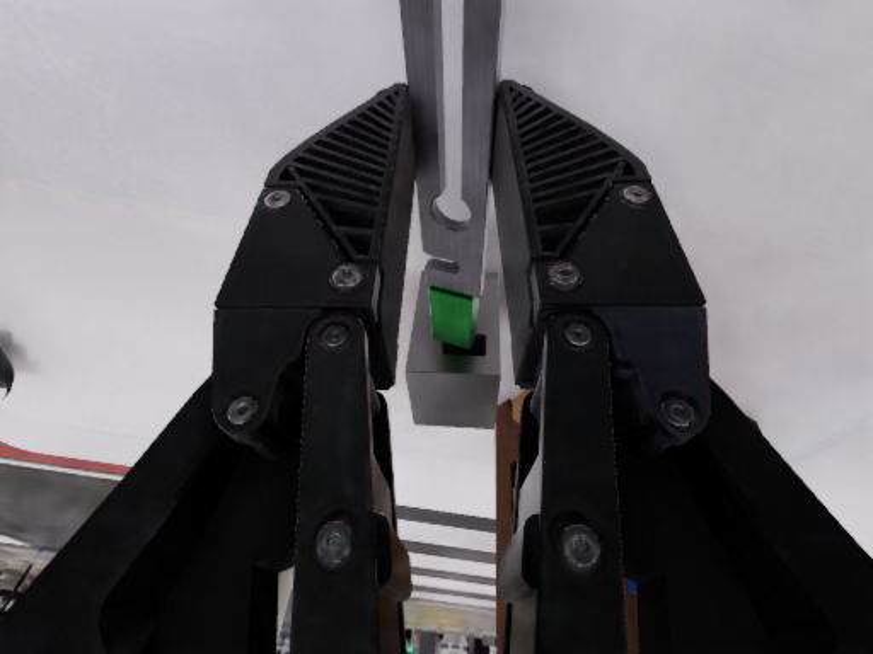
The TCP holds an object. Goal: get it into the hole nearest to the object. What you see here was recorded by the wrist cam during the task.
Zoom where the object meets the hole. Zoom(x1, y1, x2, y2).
zoom(360, 170, 570, 380)
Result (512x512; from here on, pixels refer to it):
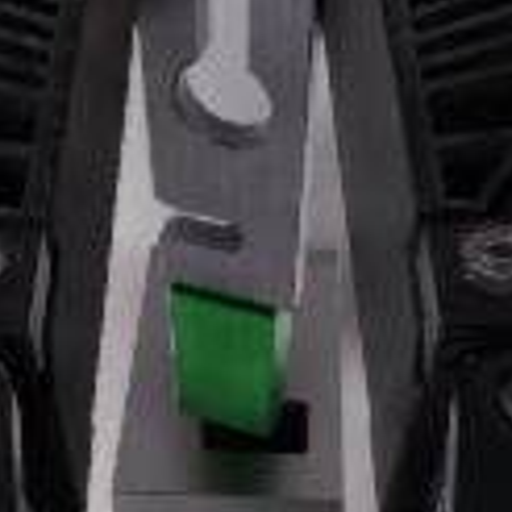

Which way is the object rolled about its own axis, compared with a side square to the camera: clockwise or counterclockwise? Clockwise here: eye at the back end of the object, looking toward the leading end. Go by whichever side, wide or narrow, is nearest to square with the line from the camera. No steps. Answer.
Clockwise

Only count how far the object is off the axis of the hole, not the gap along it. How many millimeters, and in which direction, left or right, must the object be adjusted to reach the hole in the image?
4.0 mm, right

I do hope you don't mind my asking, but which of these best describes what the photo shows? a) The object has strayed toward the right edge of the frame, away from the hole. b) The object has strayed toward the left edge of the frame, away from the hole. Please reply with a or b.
b

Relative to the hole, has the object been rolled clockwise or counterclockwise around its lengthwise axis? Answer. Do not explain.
Clockwise

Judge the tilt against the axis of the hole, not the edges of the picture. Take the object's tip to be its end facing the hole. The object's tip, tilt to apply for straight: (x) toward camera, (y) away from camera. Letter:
x

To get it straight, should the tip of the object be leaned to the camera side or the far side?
Lean it 7° to the camera side.
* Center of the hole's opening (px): [253, 425]
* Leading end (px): [231, 405]
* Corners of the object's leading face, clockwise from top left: [195, 371], [286, 397], [269, 441], [176, 413]
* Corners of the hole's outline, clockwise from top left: [200, 397], [309, 401], [308, 454], [195, 450]
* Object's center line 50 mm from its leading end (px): [230, 215]
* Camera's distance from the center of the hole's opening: 19.1 cm
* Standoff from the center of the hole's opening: 3.8 mm
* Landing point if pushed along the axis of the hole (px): [231, 418]
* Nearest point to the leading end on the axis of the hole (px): [253, 412]
